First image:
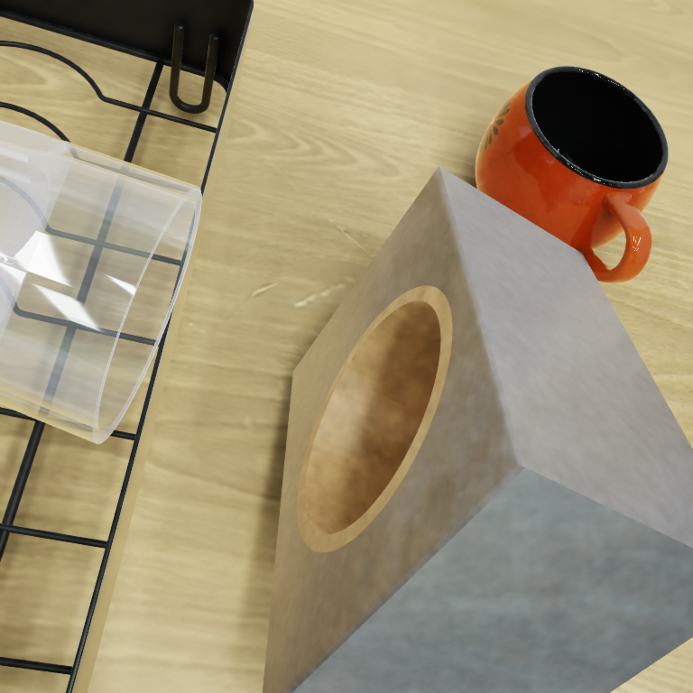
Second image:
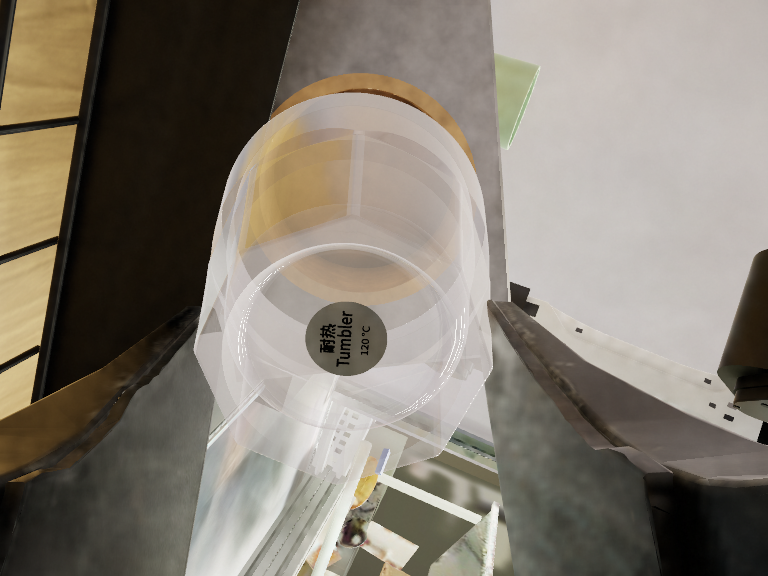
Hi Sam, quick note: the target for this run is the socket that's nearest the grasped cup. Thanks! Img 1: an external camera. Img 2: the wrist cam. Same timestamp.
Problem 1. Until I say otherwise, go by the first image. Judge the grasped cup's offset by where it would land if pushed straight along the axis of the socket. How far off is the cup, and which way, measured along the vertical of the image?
1 mm toward the bottom

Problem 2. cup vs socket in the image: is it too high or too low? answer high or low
low

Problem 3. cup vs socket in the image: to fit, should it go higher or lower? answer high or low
high

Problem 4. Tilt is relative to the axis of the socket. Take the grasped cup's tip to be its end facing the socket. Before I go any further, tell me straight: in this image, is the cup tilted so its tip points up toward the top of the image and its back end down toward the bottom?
Yes

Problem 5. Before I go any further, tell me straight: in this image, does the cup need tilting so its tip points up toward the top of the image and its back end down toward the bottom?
No

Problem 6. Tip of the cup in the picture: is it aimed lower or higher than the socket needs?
higher

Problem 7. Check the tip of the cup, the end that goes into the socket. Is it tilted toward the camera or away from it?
Away from it

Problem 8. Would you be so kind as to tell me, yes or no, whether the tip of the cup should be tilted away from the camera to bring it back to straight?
No
